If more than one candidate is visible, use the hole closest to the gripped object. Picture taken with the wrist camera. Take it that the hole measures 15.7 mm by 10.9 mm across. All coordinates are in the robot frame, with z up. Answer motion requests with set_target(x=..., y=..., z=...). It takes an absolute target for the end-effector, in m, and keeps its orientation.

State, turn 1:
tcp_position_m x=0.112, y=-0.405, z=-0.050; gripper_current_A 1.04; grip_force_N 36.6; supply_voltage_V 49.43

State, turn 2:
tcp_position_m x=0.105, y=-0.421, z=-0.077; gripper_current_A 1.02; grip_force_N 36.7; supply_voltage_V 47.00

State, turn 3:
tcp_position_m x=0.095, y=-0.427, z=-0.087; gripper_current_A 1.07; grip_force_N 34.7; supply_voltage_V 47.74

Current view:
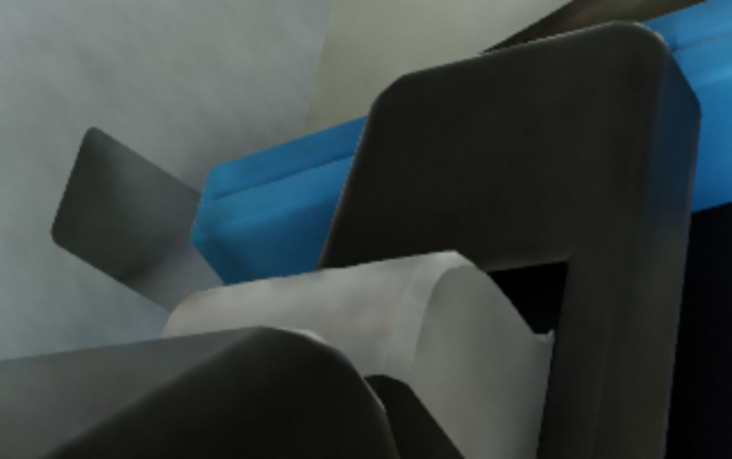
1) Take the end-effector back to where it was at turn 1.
set_target(x=0.112, y=-0.405, z=-0.050)
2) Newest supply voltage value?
47.74 V
